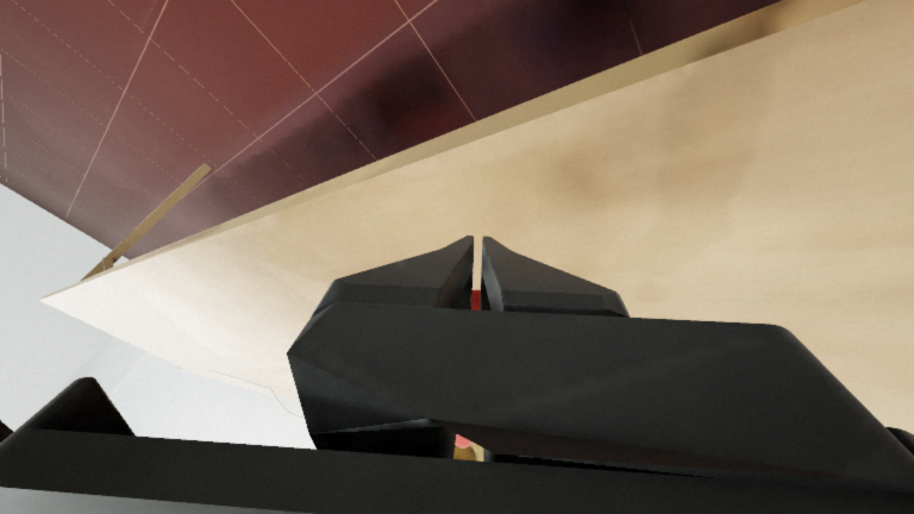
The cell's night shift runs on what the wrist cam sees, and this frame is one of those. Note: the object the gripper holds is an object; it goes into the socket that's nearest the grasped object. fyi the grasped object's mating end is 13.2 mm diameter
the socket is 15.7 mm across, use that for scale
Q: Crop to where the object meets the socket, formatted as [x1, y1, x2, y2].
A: [420, 394, 540, 514]
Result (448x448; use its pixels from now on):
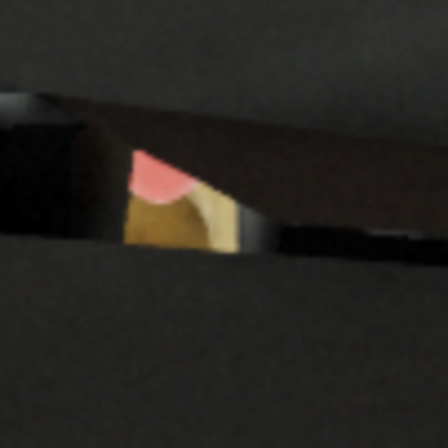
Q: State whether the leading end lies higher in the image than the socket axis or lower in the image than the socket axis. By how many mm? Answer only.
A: Higher, 5.2 mm
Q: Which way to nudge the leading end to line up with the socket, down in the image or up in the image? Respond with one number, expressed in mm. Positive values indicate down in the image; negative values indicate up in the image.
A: +5.2
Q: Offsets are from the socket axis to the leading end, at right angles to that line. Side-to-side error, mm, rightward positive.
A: -1.7 mm
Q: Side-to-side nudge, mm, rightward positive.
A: 1.7 mm
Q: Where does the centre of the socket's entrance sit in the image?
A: (165, 232)
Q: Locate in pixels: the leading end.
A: (160, 162)
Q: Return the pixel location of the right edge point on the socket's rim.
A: (215, 232)
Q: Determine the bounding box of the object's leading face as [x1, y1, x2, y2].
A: [117, 121, 202, 206]
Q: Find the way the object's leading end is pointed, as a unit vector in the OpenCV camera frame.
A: [-0.04, 0.78, 0.62]
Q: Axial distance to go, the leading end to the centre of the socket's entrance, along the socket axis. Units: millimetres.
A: Hard to tell when looking along the axis: about 18 to 44 mm. A side view would help.
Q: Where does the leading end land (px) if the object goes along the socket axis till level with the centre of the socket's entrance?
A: (153, 195)
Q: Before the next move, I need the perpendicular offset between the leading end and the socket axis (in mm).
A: 5.4 mm
